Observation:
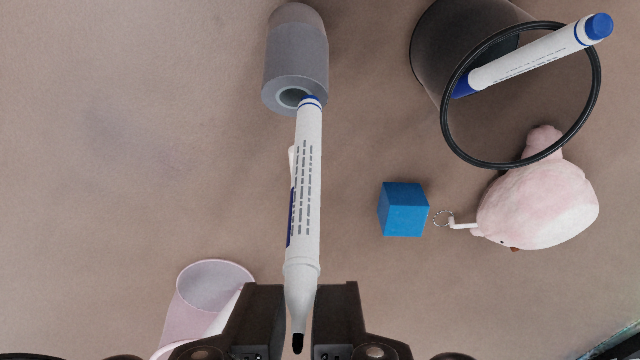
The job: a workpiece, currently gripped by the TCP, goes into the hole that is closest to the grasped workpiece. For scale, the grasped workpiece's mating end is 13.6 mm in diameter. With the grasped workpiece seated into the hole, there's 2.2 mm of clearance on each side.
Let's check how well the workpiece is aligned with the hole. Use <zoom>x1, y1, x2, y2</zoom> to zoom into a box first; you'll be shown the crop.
<zoom>210, 40, 370, 200</zoom>
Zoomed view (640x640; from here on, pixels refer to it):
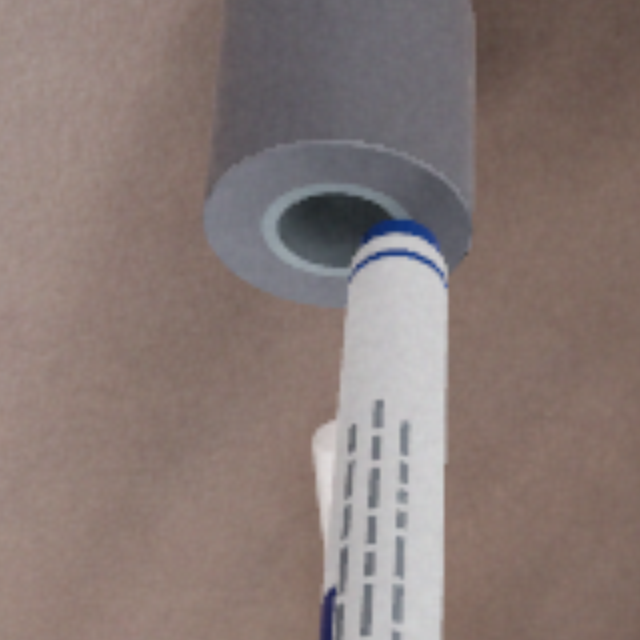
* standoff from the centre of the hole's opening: 10.8 mm
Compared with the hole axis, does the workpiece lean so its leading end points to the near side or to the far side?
far side
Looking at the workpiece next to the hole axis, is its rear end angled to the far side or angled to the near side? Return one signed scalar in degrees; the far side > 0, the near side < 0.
-15
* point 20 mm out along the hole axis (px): (332, 344)
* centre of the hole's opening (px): (338, 231)
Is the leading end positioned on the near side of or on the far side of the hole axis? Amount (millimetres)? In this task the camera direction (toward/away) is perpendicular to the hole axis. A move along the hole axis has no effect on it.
10.9 mm to the near side
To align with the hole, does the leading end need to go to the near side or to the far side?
far side
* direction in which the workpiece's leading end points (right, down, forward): [0.02, -0.74, 0.67]
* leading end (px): (399, 249)
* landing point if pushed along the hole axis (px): (401, 187)
